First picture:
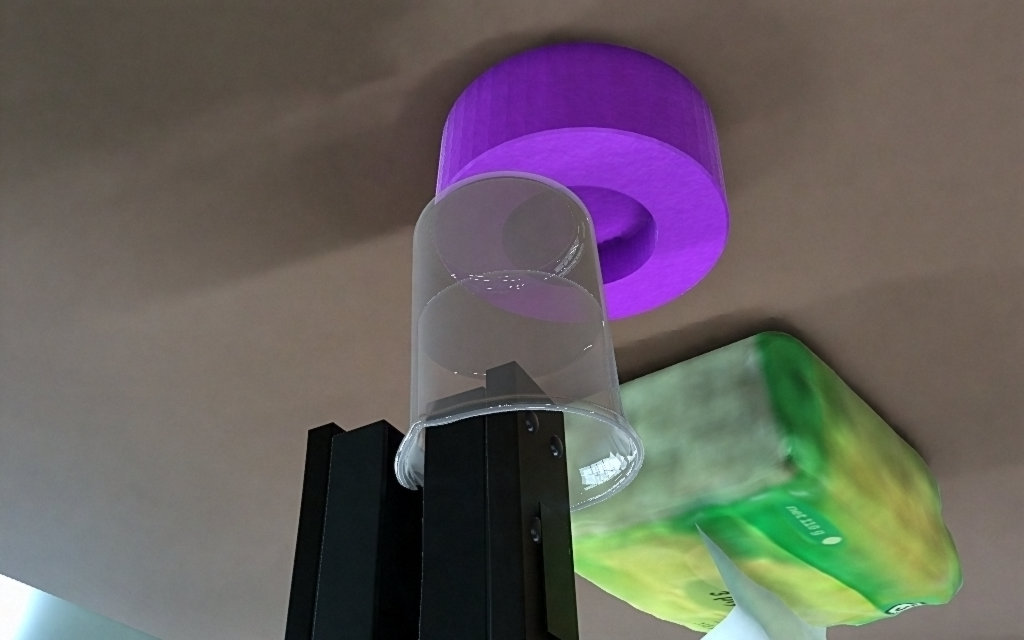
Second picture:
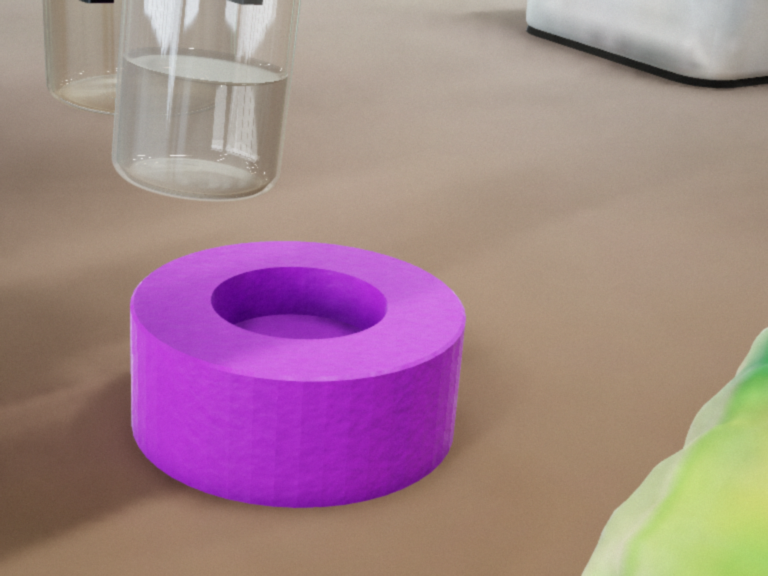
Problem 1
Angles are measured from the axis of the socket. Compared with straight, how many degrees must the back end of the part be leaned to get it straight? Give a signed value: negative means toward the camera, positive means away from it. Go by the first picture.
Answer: +1.7°

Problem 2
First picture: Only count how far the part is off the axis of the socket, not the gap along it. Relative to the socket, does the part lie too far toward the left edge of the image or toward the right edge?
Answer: It lies too far toward the left edge.

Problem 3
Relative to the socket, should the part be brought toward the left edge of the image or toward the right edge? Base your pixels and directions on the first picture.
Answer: It should be brought toward the right edge.

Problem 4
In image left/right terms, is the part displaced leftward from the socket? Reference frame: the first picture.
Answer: Yes

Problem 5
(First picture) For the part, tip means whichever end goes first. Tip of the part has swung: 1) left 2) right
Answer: 1

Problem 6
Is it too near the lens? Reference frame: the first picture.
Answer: Yes

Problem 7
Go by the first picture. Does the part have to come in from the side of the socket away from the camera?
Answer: No
